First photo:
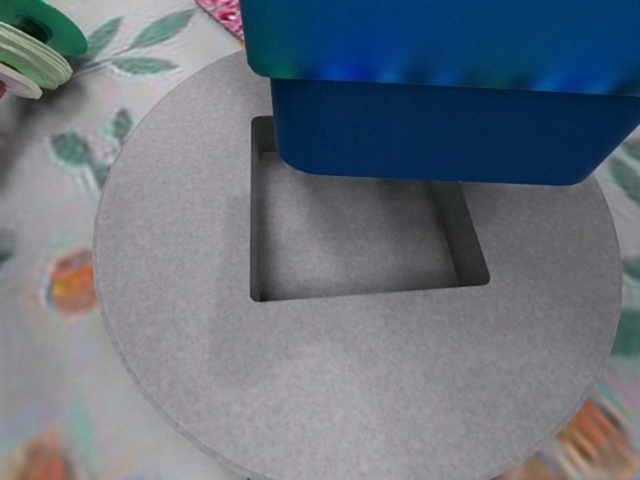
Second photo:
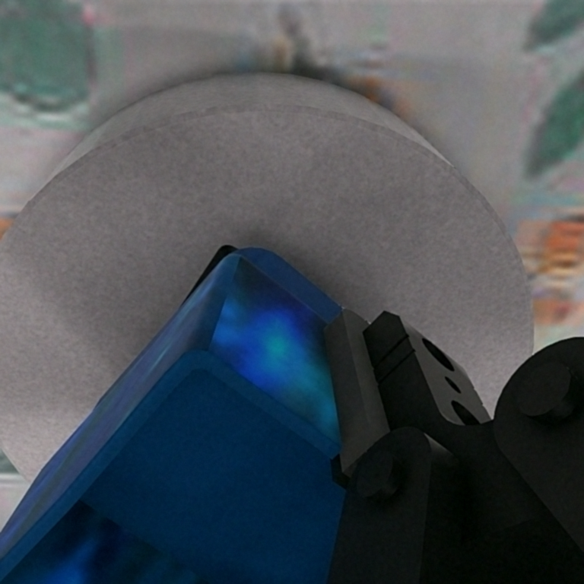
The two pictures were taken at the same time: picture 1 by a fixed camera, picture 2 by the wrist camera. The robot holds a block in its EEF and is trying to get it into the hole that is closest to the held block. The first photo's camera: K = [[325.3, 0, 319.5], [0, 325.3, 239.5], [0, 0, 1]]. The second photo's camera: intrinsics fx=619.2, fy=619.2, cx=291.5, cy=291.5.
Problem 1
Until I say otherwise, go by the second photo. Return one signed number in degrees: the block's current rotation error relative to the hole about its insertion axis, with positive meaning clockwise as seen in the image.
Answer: 7
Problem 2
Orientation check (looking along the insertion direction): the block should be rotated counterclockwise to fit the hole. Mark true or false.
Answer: True
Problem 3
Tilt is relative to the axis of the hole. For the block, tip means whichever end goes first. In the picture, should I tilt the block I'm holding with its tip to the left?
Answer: Yes
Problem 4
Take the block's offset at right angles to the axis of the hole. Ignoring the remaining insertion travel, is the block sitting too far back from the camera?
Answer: No.
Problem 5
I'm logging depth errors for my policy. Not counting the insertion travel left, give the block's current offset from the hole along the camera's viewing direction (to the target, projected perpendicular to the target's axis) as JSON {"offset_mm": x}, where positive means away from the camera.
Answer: {"offset_mm": -13}
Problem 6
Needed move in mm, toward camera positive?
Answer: -13 mm
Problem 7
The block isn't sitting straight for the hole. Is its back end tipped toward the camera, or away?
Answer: Toward
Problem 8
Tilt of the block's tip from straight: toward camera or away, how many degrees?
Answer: Away, 7°
